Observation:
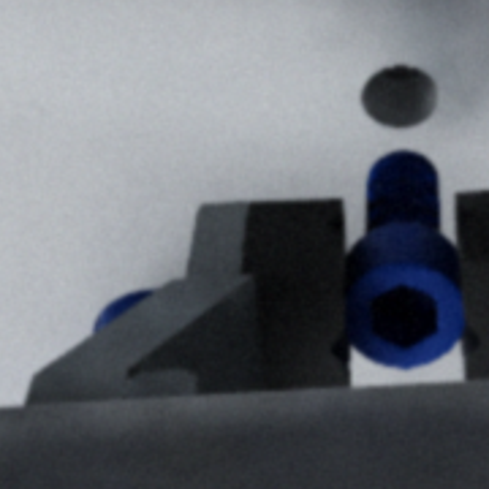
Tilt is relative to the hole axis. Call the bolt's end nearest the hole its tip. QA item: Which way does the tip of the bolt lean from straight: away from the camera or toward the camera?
The tip leans 12° away from the camera.
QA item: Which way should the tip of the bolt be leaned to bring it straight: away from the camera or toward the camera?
The tip should be leaned 12° toward the camera.
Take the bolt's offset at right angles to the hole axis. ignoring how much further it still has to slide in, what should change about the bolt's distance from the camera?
make it closer
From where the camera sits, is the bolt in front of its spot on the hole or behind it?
behind
